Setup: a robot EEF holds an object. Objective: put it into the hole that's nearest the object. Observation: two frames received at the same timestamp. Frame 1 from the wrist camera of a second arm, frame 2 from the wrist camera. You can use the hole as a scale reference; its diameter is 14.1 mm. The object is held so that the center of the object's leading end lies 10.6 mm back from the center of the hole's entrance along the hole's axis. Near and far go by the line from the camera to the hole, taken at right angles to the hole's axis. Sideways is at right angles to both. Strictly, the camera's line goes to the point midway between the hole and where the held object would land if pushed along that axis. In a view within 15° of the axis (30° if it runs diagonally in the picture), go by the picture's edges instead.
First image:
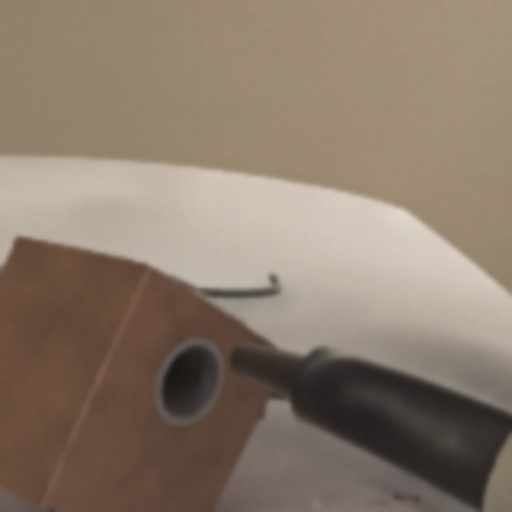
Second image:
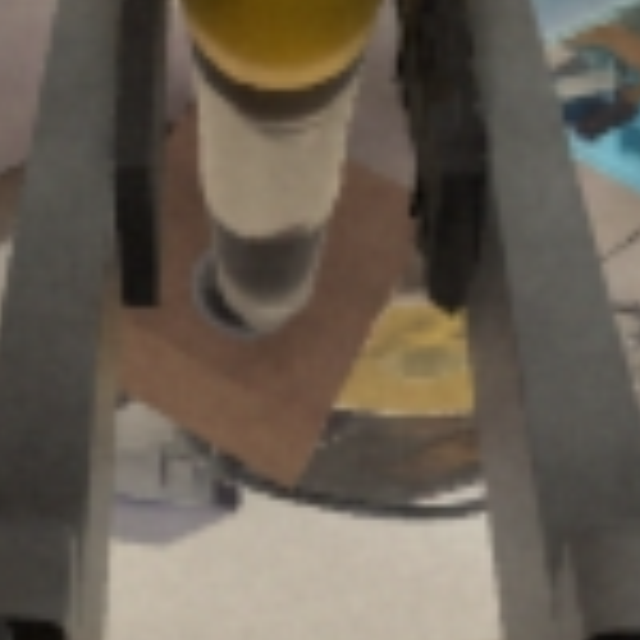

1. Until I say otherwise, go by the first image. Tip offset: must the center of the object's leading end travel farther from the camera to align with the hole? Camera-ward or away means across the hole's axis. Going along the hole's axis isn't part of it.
Yes

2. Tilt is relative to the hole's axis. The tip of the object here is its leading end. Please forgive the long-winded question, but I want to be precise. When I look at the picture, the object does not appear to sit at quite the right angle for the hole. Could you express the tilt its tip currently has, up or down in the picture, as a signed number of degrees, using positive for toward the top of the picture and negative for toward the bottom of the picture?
-2.8°

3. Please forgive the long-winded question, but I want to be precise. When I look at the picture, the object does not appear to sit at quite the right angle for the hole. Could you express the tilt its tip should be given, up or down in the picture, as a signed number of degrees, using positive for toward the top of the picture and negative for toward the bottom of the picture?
+2.8°

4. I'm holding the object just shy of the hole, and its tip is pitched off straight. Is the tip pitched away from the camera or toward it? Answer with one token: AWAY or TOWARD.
TOWARD

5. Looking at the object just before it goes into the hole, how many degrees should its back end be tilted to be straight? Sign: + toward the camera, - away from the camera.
+5.8°

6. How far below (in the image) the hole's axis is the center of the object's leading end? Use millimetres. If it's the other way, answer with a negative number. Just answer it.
-7

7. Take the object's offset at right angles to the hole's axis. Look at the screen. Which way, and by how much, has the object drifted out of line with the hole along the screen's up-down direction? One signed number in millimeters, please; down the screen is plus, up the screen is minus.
-7 mm
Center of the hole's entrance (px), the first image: [190, 382]
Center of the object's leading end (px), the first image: [240, 358]
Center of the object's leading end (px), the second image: [263, 312]
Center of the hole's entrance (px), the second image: [244, 287]
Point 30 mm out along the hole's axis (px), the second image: [269, 204]
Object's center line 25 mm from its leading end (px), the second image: [267, 244]
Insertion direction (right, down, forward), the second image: [-0.06, 0.54, 0.84]
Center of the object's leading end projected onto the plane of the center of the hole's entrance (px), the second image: [254, 338]
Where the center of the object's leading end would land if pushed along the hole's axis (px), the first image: [188, 339]

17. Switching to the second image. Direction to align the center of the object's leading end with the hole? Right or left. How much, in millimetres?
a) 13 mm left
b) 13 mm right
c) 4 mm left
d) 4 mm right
c

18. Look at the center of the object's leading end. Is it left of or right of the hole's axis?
Right
